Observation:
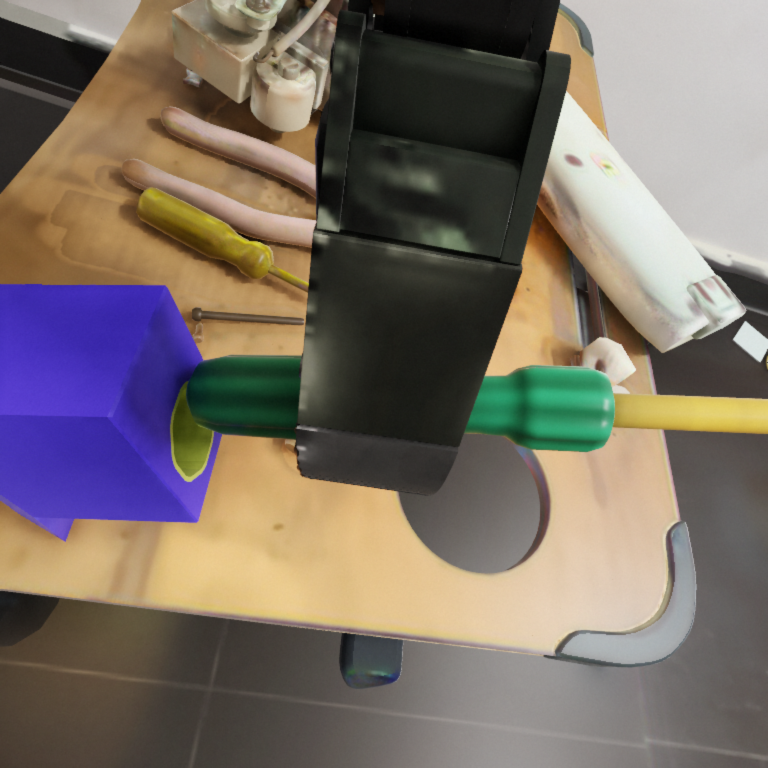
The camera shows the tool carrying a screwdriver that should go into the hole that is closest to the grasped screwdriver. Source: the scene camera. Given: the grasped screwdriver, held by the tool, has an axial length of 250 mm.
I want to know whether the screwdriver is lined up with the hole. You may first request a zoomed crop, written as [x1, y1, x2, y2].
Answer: [40, 260, 370, 590]
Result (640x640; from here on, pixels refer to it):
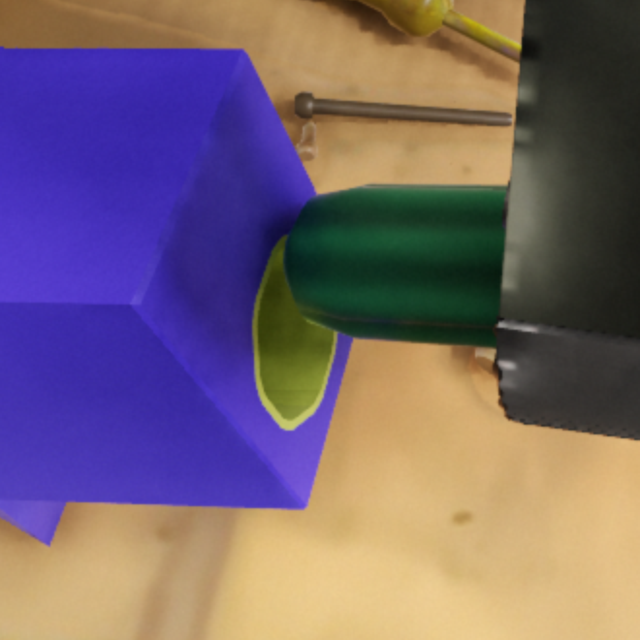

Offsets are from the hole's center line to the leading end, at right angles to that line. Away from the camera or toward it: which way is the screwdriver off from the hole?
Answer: toward

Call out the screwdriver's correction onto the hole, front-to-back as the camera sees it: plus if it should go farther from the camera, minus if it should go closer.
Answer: +5.0 mm

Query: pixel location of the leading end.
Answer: [298, 257]

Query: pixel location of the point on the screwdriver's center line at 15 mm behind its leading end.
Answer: [398, 261]

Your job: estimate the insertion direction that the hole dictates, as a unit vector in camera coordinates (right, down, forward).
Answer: [-1.00, -0.02, 0.06]

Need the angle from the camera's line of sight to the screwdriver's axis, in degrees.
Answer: 67

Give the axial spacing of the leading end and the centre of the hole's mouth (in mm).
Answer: 1.6

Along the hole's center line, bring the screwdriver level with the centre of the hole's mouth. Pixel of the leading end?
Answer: [287, 257]

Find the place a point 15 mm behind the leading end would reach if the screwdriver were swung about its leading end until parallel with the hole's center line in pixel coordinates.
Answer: [398, 259]
